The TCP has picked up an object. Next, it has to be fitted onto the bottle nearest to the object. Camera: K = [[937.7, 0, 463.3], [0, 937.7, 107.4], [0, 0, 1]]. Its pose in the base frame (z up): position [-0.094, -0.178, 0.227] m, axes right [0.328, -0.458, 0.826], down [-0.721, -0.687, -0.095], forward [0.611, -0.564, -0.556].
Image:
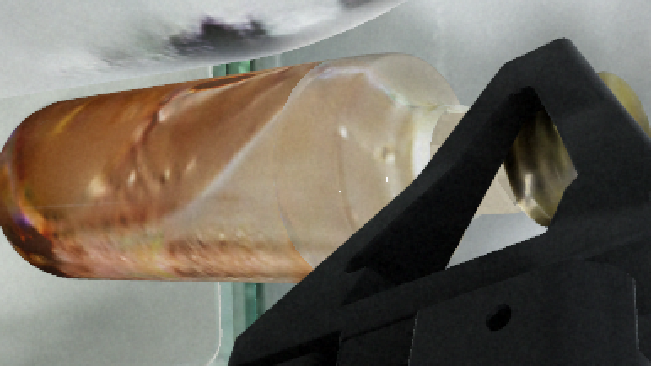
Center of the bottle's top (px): x=519, y=158
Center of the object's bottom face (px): x=539, y=157
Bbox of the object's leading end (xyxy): [499, 90, 575, 227]
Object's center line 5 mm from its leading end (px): x=562, y=152
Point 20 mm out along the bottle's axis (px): x=617, y=151
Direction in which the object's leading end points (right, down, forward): [-0.80, 0.22, 0.55]
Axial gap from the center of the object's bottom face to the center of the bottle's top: 3.9 mm
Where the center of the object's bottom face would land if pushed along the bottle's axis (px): x=521, y=159

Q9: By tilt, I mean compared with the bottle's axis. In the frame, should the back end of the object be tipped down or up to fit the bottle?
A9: down

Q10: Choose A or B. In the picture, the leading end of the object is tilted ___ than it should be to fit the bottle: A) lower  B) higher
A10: A

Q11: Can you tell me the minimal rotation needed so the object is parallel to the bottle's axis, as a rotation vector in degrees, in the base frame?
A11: [6, -5, 0]

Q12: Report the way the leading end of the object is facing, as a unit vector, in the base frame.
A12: [-0.08, -0.10, -0.99]

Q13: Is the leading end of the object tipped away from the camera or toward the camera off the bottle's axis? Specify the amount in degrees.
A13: 1 degree away

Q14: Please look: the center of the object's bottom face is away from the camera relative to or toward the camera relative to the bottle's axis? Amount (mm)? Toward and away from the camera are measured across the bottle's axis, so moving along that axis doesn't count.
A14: 0.6 mm away

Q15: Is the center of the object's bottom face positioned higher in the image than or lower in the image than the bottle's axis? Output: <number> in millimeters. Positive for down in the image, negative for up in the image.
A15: 0.1
